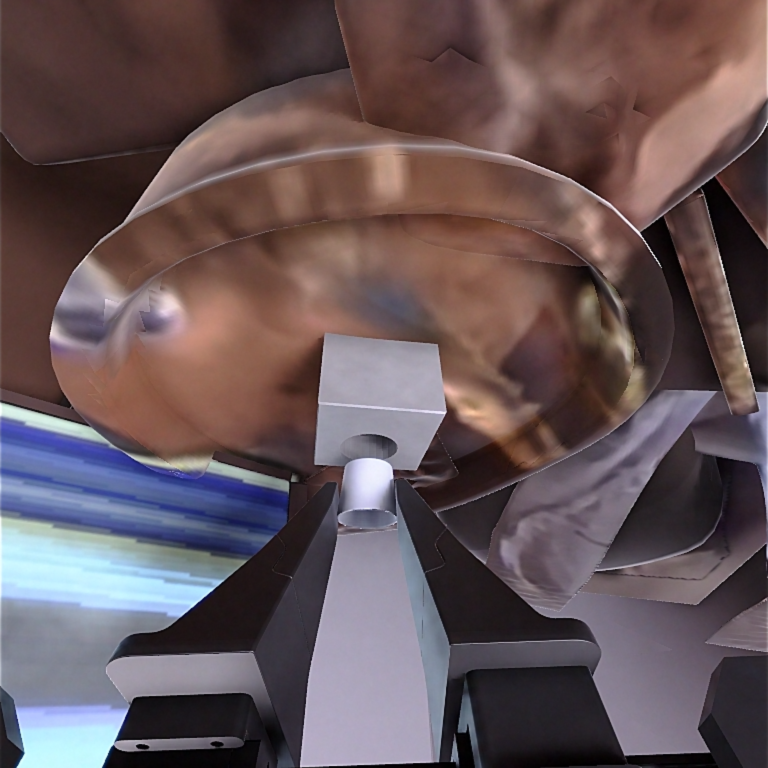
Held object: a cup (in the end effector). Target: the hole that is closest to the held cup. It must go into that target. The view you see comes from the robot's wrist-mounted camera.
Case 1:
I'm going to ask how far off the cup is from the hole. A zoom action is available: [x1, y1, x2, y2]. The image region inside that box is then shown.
[310, 410, 430, 530]
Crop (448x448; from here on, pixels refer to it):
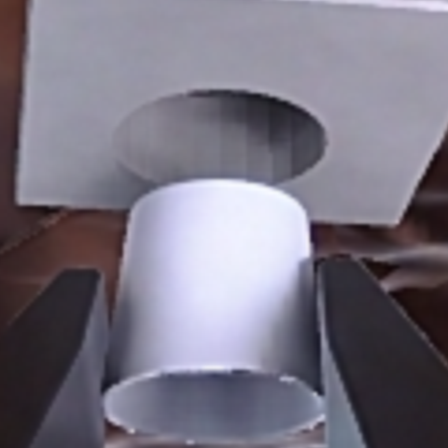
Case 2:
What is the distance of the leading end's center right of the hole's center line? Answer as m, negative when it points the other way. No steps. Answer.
-0.0001
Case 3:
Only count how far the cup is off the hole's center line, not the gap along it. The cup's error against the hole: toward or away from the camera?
Away
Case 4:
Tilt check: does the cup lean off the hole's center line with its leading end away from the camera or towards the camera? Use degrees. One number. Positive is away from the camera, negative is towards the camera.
-1
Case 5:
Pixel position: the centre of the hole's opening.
[220, 144]
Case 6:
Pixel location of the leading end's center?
[218, 216]
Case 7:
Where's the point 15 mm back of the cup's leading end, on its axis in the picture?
[215, 361]
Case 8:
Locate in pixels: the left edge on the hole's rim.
[111, 144]
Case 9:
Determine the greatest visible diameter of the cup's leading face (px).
180 px
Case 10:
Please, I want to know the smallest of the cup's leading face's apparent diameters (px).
77 px
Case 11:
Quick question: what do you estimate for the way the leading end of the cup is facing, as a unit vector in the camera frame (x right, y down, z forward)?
[0.00, -0.81, 0.59]
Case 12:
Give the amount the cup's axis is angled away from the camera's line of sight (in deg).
65 degrees
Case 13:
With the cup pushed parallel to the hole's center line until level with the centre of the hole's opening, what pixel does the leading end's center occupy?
[219, 163]
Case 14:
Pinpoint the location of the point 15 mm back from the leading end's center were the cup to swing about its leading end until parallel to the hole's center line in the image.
[217, 361]
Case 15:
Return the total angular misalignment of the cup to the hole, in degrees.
1 degree
